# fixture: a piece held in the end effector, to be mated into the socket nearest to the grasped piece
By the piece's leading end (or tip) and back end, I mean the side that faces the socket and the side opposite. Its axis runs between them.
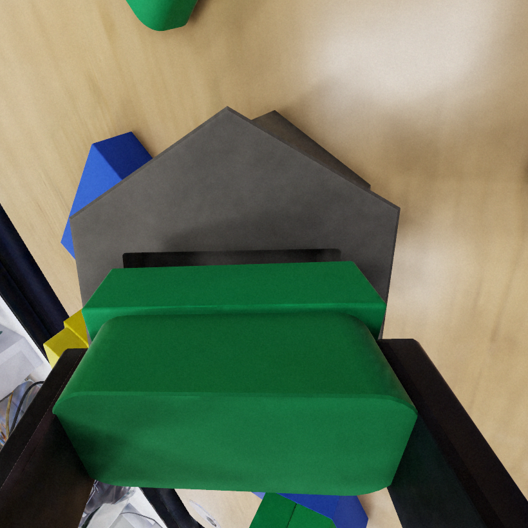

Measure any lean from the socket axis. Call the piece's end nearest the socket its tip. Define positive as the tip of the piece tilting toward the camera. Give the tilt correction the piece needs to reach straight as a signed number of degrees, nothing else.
-14
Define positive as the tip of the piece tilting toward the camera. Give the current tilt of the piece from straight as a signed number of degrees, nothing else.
14
